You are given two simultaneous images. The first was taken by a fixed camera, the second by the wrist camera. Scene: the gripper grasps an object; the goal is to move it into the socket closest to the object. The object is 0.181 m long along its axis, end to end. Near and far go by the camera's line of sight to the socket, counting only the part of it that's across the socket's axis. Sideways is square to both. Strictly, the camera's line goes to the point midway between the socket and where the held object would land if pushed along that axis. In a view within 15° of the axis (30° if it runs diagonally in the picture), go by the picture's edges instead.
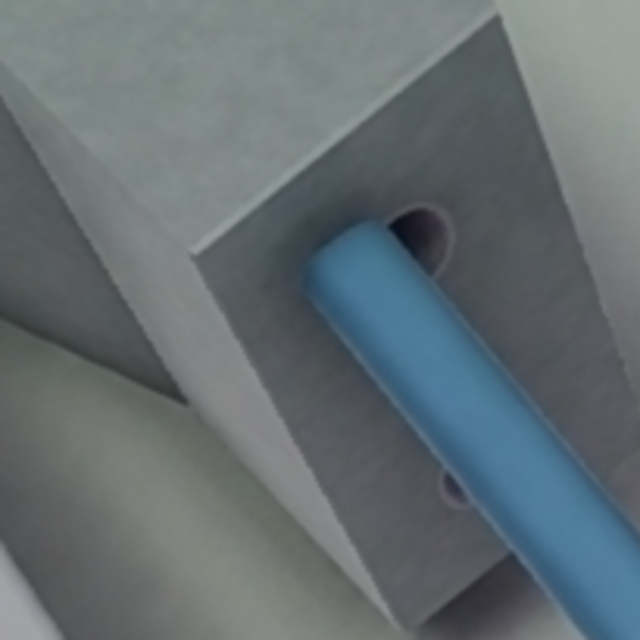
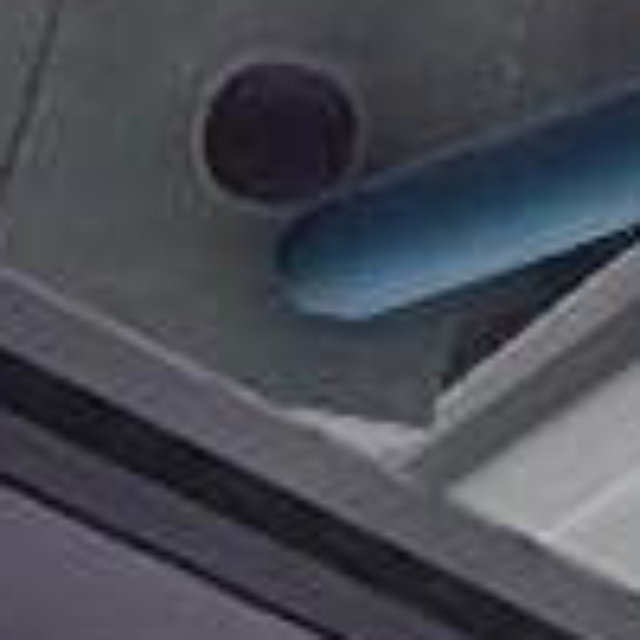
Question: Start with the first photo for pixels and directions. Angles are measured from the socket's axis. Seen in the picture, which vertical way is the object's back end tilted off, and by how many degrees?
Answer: Down, 6°
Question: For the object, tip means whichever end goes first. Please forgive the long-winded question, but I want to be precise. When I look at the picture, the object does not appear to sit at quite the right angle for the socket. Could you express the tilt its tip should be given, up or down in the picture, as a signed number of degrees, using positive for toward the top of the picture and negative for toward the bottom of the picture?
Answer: -6°
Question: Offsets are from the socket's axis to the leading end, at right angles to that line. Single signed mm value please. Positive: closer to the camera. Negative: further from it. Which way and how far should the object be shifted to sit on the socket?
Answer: -8.1
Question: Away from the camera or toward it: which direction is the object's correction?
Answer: Away from the camera.
